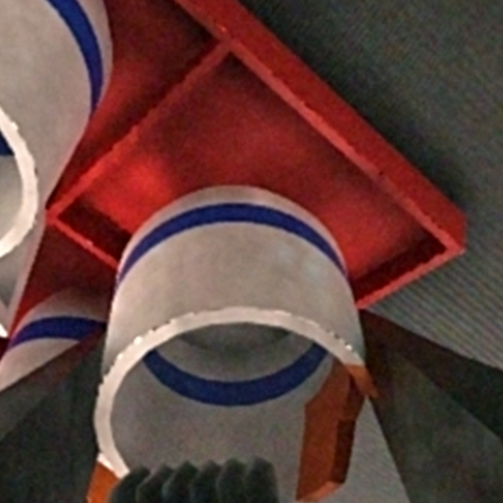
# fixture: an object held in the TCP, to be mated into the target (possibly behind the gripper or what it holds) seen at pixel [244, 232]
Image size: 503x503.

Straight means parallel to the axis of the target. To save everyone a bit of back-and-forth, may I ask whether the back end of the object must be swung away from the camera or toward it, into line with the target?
Away
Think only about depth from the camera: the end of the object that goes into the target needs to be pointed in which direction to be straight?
Toward the camera
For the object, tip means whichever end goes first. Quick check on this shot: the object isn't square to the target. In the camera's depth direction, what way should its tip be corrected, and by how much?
Toward the camera, 15°
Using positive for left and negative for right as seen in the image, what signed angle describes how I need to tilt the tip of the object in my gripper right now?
-9°
